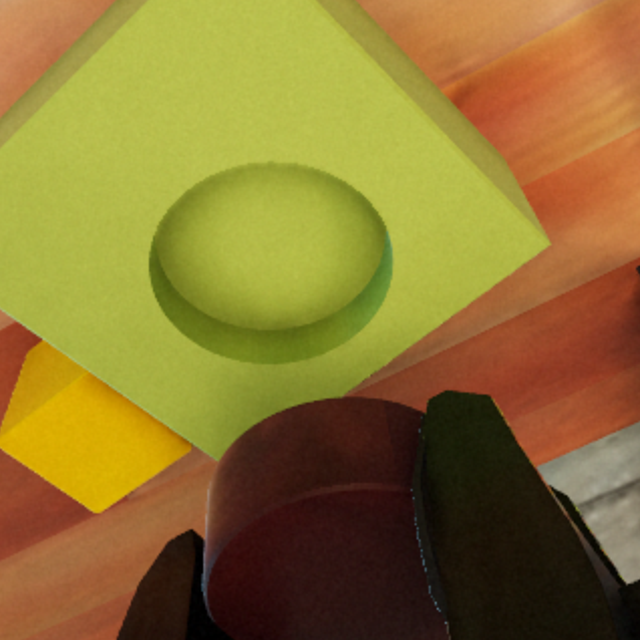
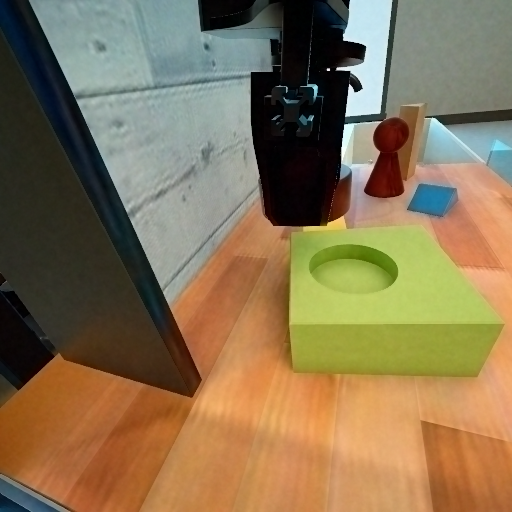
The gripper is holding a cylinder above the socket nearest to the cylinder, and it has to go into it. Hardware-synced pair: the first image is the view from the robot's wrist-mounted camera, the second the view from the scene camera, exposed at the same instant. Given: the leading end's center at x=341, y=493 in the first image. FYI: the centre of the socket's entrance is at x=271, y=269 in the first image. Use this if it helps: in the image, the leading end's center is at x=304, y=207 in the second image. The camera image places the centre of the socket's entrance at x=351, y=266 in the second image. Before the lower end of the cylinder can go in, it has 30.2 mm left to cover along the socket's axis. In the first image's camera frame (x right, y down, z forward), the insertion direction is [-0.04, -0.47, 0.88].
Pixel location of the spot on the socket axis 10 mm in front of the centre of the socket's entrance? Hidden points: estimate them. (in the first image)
x=272, y=305

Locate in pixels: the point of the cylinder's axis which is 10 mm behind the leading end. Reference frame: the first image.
x=348, y=550

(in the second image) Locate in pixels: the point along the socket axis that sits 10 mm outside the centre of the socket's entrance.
x=352, y=249

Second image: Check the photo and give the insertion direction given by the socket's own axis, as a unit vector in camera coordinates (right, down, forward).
[0.13, 0.83, 0.54]

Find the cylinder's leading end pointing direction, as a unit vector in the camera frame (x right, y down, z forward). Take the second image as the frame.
[0.14, 0.83, 0.54]

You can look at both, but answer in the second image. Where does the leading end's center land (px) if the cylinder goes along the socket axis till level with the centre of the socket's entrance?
x=306, y=260

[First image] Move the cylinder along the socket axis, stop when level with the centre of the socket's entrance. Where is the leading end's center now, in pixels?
x=327, y=360

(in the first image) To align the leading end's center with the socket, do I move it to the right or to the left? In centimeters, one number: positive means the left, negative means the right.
+0.87

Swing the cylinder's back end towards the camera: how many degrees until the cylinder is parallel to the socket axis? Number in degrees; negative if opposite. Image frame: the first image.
0

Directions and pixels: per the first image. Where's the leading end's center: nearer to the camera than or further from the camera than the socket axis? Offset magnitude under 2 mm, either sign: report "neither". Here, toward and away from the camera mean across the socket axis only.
Further

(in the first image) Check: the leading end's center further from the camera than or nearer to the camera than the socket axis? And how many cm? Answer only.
2.11 cm further
